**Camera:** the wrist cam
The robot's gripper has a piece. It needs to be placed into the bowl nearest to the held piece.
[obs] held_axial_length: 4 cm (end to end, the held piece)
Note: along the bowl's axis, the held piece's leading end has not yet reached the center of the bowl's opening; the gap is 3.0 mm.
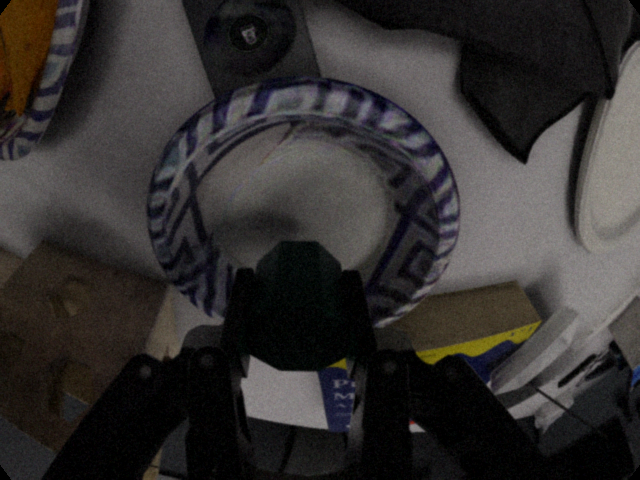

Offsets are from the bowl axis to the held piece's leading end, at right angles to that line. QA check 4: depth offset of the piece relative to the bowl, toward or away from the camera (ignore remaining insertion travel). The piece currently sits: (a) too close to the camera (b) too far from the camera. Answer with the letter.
b
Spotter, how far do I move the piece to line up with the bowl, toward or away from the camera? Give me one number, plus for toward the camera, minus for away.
+5.9 mm
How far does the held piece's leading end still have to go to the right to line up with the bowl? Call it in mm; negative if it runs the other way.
1.0
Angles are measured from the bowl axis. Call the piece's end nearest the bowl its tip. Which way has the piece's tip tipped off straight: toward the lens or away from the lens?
Away from the lens, by 8°.
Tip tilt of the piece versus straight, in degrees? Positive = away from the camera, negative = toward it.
+8°
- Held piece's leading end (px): (298, 275)
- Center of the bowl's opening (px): (301, 261)
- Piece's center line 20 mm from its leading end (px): (298, 306)
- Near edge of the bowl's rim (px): (307, 115)
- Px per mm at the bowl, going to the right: 2.2
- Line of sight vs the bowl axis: 42°
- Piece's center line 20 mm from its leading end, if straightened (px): (298, 310)
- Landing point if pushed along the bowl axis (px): (299, 271)
